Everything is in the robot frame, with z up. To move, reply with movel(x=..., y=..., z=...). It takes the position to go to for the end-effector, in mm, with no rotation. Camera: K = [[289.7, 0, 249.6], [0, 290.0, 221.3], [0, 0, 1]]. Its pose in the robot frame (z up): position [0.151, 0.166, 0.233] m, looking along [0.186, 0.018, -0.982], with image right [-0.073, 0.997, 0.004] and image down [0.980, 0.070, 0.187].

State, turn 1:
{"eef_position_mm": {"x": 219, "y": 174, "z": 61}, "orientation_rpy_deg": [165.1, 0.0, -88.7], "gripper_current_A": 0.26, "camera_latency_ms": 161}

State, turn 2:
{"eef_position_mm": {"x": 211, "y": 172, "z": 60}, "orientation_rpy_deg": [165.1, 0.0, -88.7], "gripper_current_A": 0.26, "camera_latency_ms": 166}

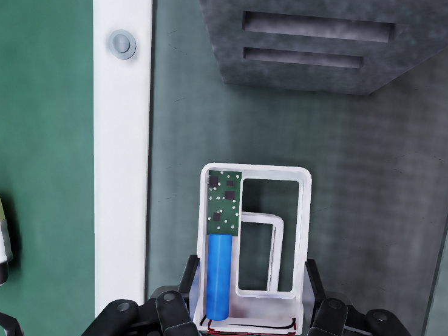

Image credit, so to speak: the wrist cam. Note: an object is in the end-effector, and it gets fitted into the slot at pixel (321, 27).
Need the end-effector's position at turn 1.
{"x": 219, "y": 174, "z": 61}
